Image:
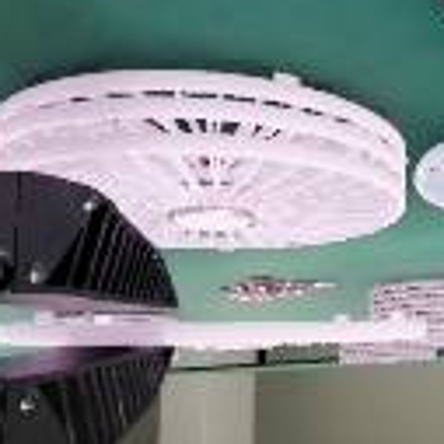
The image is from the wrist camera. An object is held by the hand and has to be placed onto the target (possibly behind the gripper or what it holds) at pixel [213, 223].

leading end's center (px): [230, 313]
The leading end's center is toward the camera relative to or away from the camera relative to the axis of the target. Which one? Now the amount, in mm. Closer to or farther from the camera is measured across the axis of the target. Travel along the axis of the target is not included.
Hard to tell from this view: somewhere between 17 mm toward and 7 mm away. A closer look or another angle would help.
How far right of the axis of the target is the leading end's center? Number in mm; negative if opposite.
7
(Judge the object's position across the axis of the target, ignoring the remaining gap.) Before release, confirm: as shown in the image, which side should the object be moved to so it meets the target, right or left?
Left
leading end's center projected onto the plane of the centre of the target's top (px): [232, 224]
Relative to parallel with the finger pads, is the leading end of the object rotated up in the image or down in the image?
up
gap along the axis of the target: 33 mm
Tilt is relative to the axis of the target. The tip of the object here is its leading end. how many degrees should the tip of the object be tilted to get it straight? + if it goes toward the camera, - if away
-5°
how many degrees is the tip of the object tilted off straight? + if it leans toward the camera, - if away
+5°
